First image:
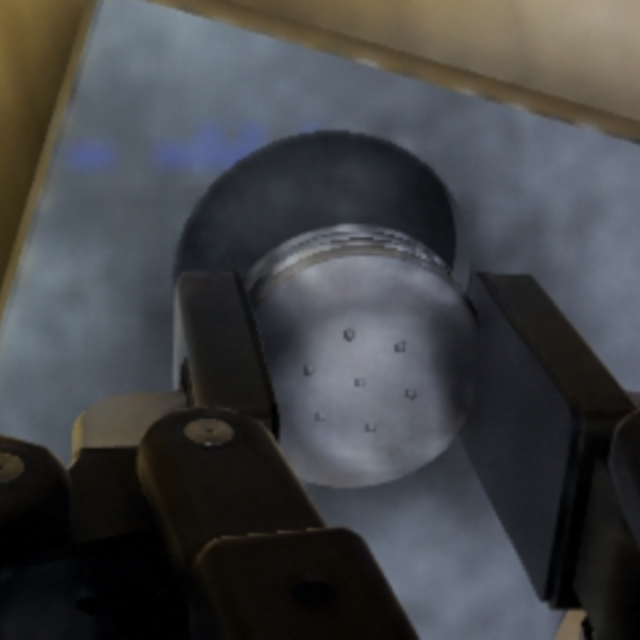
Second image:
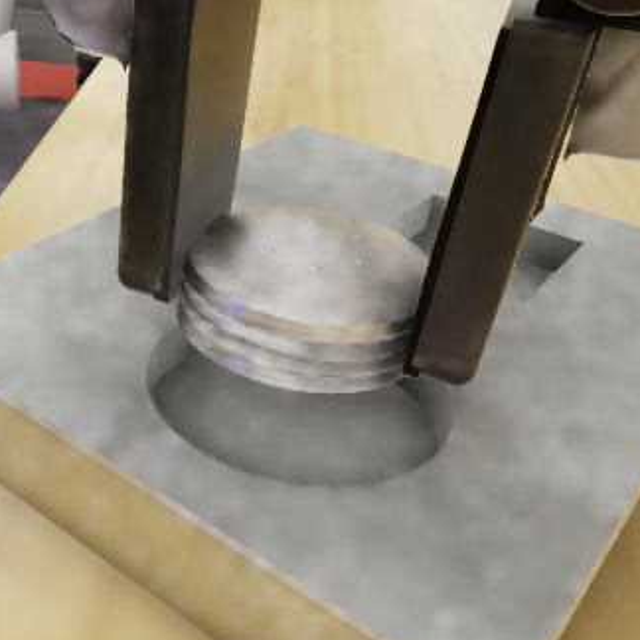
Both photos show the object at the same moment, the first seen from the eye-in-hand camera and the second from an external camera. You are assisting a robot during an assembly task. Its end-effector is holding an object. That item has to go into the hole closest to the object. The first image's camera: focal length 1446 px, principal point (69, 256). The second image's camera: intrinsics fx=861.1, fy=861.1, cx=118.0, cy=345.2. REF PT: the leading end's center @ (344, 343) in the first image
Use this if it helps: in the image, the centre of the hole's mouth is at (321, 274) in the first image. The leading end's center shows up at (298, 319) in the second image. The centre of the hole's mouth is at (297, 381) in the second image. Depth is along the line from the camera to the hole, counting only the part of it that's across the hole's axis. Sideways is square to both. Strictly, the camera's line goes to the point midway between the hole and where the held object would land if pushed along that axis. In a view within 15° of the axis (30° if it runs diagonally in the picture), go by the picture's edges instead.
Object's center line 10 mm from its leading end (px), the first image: (360, 379)
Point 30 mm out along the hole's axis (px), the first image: (374, 382)
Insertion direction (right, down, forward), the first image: [-0.02, -0.35, 0.94]
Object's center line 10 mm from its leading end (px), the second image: (313, 247)
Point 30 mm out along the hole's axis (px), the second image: (342, 140)
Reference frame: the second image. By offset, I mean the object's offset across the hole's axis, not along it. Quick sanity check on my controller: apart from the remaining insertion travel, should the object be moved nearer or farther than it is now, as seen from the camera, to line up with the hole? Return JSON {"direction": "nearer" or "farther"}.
{"direction": "nearer"}
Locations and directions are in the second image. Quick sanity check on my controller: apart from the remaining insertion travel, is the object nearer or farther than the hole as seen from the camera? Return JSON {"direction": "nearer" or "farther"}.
{"direction": "farther"}
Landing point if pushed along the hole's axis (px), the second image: (294, 345)
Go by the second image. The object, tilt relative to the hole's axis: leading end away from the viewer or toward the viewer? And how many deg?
0.5 degrees toward
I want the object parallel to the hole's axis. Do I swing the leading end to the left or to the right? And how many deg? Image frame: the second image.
0.7 degrees right
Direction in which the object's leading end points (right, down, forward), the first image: [0.00, -0.36, 0.93]
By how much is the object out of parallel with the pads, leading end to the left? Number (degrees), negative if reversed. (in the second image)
-0.5
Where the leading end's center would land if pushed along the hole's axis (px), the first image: (337, 329)
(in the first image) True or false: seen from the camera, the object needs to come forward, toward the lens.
True
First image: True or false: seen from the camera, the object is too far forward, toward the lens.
False
